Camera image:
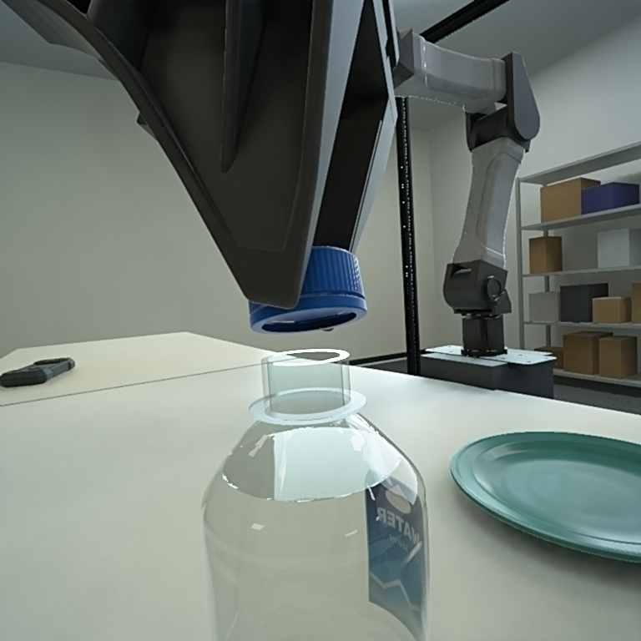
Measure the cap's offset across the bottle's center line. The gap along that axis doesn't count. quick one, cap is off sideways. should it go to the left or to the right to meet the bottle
to the left

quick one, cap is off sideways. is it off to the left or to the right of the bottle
to the right

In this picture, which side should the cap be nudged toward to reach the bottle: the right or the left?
It should be nudged toward the left.

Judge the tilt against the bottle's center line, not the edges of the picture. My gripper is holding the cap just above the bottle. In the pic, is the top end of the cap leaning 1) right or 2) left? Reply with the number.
2

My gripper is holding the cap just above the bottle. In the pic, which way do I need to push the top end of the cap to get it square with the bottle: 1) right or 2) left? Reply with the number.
1

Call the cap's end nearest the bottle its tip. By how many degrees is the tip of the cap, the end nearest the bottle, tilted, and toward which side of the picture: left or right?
4° to the right

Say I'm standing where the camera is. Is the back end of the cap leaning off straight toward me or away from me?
Away

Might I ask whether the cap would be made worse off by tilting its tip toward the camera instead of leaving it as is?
Yes

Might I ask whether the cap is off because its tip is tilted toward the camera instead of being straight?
Yes

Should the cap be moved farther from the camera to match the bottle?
Yes
